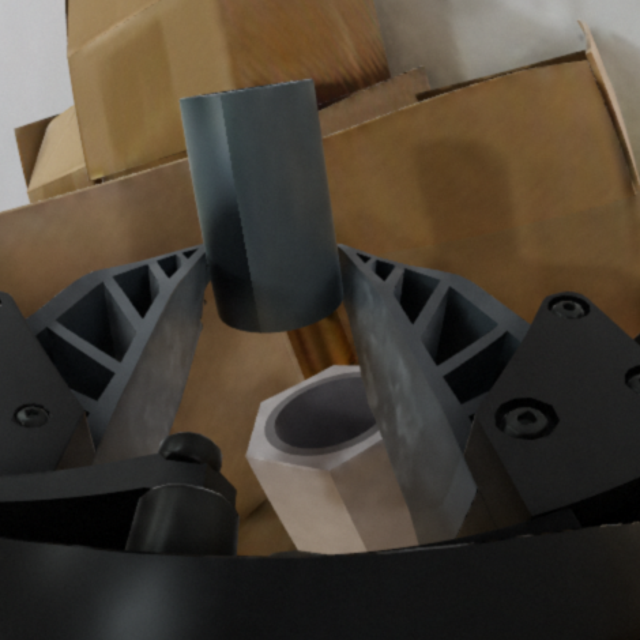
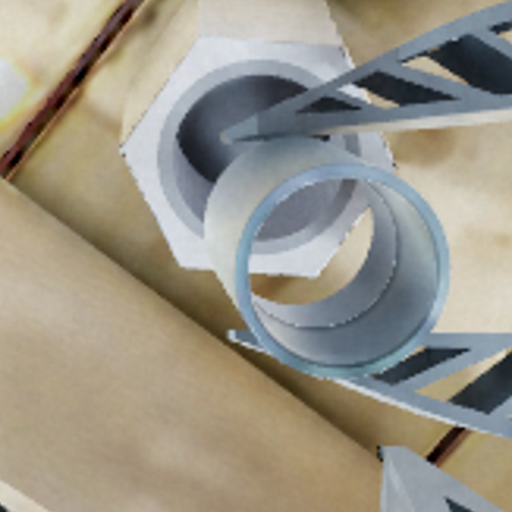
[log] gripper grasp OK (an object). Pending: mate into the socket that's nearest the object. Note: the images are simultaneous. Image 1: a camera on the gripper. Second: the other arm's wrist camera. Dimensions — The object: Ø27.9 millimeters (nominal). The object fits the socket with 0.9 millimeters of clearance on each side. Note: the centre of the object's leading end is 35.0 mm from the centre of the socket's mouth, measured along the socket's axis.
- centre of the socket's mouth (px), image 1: (331, 410)
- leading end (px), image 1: (280, 302)
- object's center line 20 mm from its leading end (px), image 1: (266, 219)
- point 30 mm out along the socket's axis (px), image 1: (292, 313)
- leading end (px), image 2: (294, 226)
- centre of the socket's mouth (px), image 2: (258, 159)
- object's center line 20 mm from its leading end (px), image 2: (312, 243)
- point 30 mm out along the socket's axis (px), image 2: (265, 210)
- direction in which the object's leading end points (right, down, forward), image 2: [-0.07, -0.12, 0.99]
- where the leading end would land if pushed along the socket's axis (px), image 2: (283, 165)
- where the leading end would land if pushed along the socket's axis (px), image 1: (328, 420)

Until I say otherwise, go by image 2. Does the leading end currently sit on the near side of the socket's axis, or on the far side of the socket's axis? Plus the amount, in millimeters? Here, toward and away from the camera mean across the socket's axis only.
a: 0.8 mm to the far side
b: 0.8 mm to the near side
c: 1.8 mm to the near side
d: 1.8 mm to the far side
d

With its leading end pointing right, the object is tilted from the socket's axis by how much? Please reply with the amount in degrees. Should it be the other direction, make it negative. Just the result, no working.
-5.9

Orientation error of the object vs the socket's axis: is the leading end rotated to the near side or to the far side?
far side
